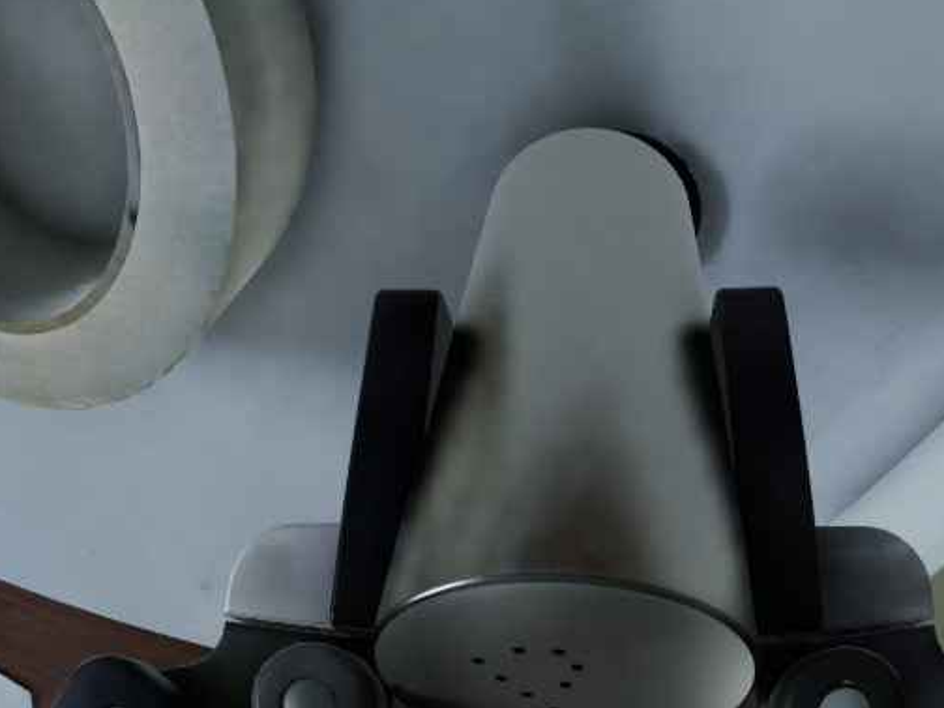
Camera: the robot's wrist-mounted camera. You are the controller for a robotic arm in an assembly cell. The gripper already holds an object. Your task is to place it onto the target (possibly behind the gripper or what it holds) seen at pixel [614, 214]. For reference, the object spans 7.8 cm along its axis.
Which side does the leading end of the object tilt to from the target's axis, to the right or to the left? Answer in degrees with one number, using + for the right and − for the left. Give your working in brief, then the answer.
Leading end at [590, 221]
50 mm back along its center line: [577, 451]
If it were straight, that would be at [583, 409]
The difference has a component of 6.4 px to the left
At about 9.77 px/mm, that's 6.4 / 9.77 = 0.7 mm
Its rear end leans asin(0.7 / 50) = 1° that way, so its leading end points to the right
Answer: 1

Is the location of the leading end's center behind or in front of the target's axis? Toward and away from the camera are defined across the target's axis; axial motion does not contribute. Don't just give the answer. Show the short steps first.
Leading end at [590, 221], target at [614, 214]
Gap along the axis ≈ 22.5 mm
Pushed straight on, it lands at [591, 174]
Its miss has a component of 40.4 px toward the viewer
Scale that way ≈ 5.06 px/mm
Offset = 40.4 / 5.06 = 8.0 mm
Answer: In front

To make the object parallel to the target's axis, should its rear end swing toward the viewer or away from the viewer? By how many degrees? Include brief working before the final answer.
Leading end at [590, 221]
50 mm back along its center line: [577, 451]
If it were straight, that would be at [583, 409]
The difference has a component of 43.8 px away from the viewer
At about 7.66 px/mm, that's 43.8 / 7.66 = 5.7 mm
Its rear end leans asin(5.7 / 50) = 7° that way, so its leading end points toward the viewer
Answer: Toward, 7°
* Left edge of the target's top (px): [526, 215]
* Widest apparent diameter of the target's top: 175 px
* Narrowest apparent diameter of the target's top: 161 px
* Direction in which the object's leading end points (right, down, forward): [0.06, -0.46, 0.89]
